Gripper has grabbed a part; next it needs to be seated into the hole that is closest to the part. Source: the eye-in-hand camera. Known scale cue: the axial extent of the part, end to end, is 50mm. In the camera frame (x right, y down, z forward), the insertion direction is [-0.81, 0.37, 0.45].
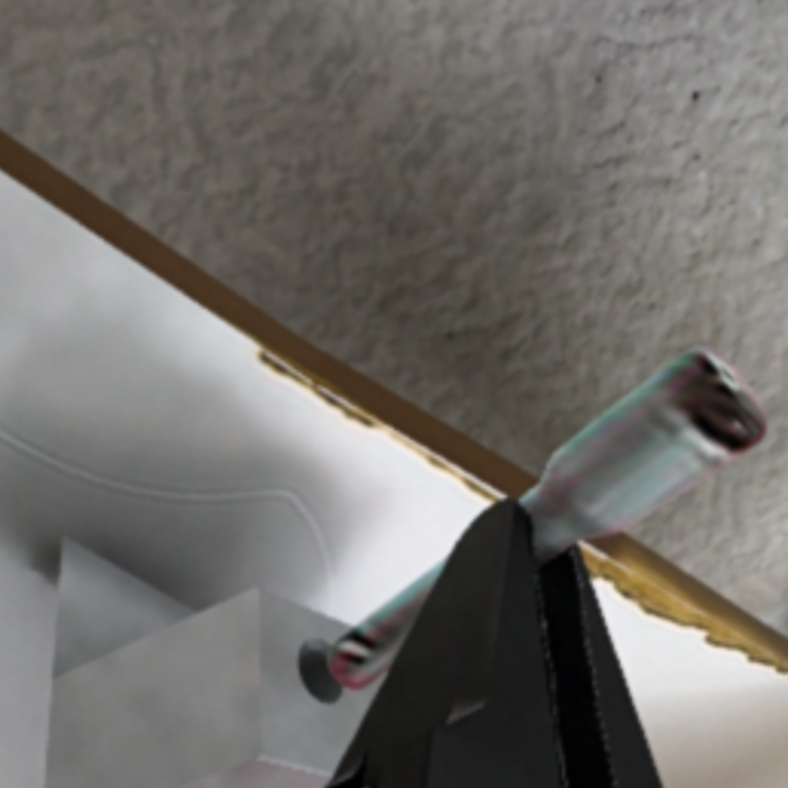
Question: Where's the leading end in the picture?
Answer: (344, 668)
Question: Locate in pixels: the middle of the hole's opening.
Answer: (321, 670)
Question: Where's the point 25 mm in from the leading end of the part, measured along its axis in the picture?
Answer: (524, 540)
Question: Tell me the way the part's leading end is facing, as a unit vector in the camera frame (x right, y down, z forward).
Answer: [-0.72, 0.54, 0.44]
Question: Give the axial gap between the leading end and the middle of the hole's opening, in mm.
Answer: 5
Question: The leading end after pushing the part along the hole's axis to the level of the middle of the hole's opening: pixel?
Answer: (304, 684)
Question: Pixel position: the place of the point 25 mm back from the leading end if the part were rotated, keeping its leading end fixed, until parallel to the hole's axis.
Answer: (550, 587)
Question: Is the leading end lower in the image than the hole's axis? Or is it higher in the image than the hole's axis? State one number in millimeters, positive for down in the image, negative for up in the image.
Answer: 1
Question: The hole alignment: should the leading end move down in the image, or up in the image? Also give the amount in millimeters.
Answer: 1 mm up
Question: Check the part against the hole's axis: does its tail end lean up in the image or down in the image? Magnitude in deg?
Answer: 11 deg up
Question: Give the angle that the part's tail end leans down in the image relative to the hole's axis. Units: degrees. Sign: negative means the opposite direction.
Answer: -11
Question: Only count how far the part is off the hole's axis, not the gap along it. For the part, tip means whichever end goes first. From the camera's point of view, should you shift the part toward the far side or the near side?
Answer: The far side
